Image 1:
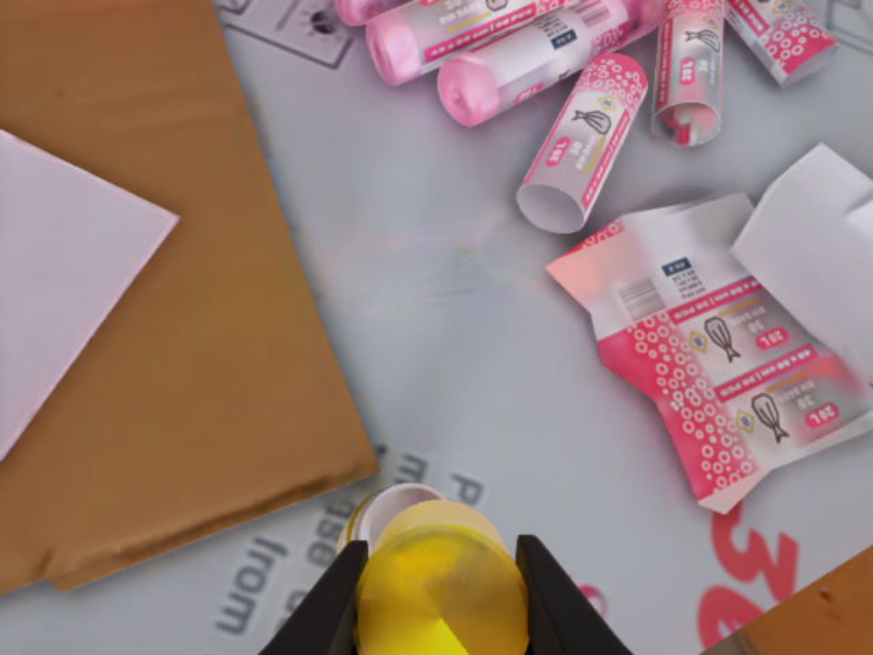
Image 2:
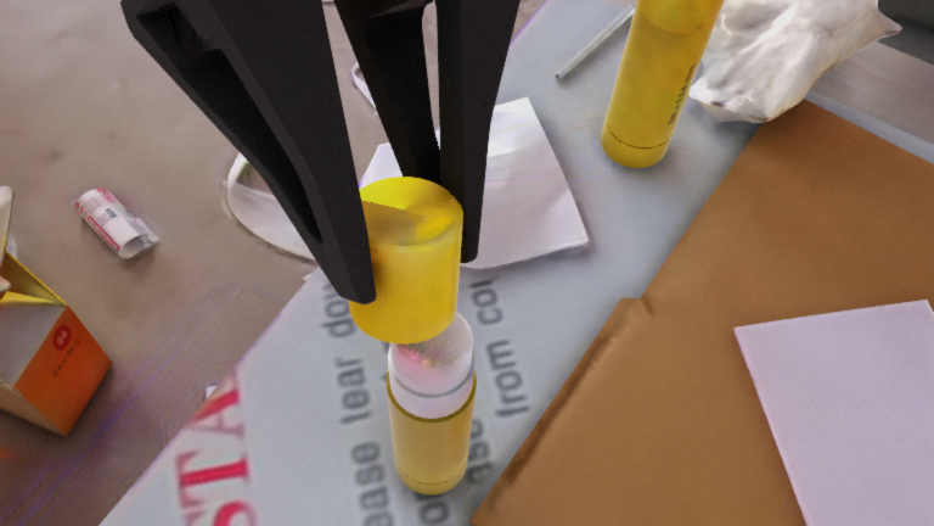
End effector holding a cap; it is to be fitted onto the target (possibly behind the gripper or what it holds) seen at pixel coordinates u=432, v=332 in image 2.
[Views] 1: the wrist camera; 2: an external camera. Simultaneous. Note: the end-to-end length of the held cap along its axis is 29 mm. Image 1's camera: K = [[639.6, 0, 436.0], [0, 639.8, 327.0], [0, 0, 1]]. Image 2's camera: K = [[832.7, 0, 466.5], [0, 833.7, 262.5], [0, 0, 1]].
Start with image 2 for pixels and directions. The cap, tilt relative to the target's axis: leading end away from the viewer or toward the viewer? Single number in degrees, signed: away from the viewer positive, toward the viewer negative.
-16

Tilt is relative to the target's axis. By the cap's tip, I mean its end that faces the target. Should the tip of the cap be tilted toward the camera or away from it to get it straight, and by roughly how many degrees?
Away from the camera, 16°

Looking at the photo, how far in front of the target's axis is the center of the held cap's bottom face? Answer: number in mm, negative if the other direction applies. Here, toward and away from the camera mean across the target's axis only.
-4.2

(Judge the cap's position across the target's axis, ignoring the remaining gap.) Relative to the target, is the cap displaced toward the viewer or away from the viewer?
Away from the viewer

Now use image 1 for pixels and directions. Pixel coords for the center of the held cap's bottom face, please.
(439, 570)

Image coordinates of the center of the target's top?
(414, 532)

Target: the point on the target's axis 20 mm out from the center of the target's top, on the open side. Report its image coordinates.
(431, 526)

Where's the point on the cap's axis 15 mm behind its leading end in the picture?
(440, 592)

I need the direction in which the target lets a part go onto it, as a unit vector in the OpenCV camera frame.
[-0.17, 0.35, 0.92]

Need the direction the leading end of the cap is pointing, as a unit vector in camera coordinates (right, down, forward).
[0.00, 0.14, 0.99]

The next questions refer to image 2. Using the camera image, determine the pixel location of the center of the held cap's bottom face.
(403, 303)

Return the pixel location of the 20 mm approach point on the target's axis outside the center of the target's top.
(432, 292)

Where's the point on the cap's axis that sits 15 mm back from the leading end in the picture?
(403, 257)

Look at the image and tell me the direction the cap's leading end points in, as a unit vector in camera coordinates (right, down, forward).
[-0.06, 0.74, 0.68]

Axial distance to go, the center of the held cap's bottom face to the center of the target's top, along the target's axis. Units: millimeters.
7.2 mm

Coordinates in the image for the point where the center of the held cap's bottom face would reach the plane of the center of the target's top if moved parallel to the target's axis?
(403, 317)

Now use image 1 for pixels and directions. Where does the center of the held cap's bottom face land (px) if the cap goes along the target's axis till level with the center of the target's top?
(433, 571)

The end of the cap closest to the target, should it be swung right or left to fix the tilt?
It should be swung left.

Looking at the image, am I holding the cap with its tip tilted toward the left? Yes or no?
No

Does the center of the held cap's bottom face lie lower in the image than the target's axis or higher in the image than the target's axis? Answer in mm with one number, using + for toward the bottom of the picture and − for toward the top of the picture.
7.1

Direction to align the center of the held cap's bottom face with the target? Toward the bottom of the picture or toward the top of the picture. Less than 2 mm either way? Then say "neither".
Up

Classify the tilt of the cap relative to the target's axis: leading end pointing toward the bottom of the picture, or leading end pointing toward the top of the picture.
Up
